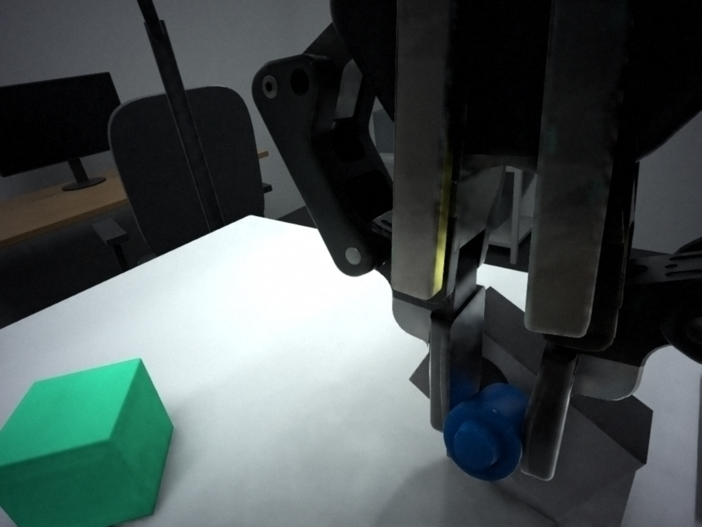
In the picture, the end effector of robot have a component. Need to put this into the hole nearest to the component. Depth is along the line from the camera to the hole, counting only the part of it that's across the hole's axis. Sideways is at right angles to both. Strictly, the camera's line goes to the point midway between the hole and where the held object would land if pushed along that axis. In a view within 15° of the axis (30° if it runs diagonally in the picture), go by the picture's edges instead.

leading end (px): (505, 411)
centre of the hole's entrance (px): (474, 386)
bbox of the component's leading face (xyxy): [476, 382, 535, 440]
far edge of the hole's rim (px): (458, 409)
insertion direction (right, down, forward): [0.61, -0.24, 0.75]
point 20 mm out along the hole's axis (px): (447, 418)
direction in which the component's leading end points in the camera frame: [0.57, -0.02, 0.82]
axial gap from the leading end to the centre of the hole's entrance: 7.9 mm
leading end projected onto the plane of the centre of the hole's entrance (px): (513, 398)
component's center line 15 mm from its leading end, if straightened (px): (486, 440)
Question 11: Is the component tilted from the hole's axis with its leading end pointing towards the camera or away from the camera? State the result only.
away
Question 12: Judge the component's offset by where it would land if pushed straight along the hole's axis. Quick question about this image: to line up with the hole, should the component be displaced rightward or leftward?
It should be displaced leftward.
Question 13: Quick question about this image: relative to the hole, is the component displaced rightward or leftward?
It's displaced rightward.
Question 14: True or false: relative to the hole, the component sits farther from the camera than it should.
False
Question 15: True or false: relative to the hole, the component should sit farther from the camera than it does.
True
